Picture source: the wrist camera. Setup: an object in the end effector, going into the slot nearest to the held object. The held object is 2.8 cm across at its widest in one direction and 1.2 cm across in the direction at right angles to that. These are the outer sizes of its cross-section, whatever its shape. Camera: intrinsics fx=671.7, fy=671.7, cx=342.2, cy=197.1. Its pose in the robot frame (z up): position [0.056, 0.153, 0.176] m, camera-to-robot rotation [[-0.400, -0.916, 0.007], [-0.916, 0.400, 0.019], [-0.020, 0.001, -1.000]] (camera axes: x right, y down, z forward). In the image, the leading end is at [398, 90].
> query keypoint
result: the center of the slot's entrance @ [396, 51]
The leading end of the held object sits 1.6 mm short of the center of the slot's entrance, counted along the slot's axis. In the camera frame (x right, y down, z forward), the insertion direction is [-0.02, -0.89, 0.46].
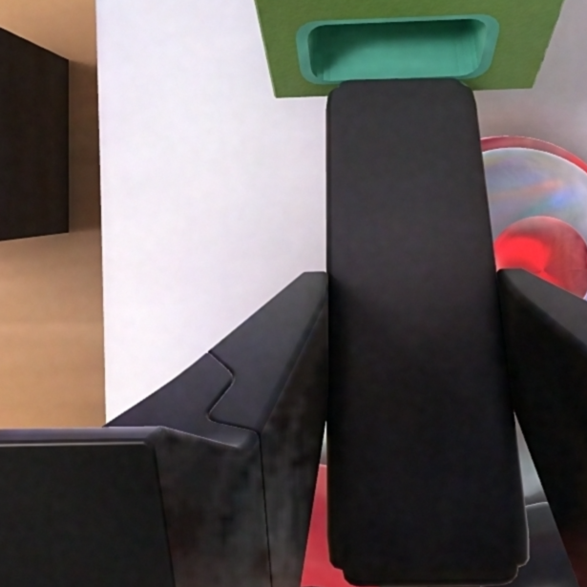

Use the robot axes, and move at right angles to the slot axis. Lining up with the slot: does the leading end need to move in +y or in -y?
-y
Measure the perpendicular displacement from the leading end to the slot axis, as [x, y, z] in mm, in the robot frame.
[4.4, -1.0, 8.6]
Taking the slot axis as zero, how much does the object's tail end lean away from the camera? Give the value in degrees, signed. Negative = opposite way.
1
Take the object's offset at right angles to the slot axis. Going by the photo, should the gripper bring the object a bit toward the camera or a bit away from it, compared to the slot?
A bit toward the camera, 9.7 mm.
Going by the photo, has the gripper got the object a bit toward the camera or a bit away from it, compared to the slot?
A bit away from the camera, 9.7 mm.
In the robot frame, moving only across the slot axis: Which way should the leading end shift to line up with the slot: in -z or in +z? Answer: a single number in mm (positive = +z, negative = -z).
8.6
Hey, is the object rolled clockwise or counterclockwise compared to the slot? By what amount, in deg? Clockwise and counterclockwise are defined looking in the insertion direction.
Clockwise, 1°
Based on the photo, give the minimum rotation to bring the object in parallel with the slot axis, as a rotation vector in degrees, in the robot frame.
[1, 1, 1]
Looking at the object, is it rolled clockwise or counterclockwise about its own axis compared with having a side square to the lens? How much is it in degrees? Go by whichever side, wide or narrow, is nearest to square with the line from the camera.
Clockwise, 5°
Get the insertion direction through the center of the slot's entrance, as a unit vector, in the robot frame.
[0.82, -0.33, -0.46]
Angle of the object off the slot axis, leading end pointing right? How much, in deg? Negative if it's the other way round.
1
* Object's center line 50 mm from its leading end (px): [413, 347]
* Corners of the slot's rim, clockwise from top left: [305, 25], [490, 17], [477, 75], [312, 81]
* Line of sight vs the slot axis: 50°
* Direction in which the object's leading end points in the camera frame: [-0.01, -0.90, 0.44]
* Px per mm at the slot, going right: 5.5
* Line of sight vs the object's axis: 55°
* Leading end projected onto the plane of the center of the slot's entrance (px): [398, 84]
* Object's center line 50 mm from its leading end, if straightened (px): [417, 346]
